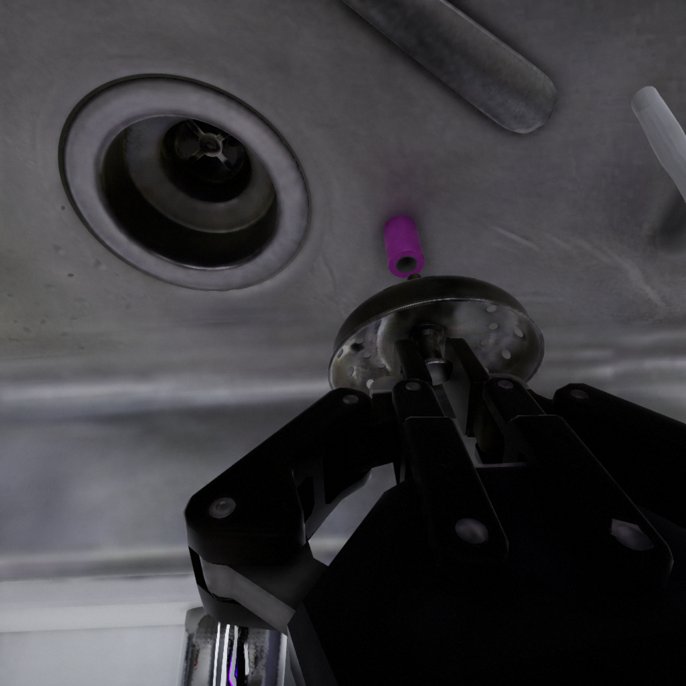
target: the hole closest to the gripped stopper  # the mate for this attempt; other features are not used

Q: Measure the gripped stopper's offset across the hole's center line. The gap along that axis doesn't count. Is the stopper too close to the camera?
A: Yes.
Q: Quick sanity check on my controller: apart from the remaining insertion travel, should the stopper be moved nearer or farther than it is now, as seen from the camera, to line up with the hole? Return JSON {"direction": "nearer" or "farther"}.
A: {"direction": "farther"}
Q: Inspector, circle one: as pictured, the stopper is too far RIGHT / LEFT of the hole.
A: Right
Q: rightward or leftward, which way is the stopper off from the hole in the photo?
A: rightward
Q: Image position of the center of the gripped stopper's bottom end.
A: (414, 277)
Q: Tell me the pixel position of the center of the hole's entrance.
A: (406, 264)
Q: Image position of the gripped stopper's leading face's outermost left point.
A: (406, 279)
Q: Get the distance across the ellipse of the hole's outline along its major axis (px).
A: 19 px
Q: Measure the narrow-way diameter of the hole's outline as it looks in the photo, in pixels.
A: 14 px
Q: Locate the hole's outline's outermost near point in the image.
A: (405, 257)
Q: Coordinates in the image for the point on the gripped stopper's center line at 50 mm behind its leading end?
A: (432, 369)
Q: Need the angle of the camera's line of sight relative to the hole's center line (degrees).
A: 42°
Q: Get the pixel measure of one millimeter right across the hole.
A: 2.1
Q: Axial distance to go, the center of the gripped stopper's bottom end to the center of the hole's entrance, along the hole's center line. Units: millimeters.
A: 13.5 mm
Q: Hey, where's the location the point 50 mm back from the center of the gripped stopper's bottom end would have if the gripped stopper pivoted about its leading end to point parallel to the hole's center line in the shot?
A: (432, 369)
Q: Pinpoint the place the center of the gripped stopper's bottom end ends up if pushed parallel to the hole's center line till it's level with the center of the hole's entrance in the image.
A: (410, 257)
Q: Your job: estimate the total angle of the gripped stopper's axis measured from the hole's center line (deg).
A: 0°
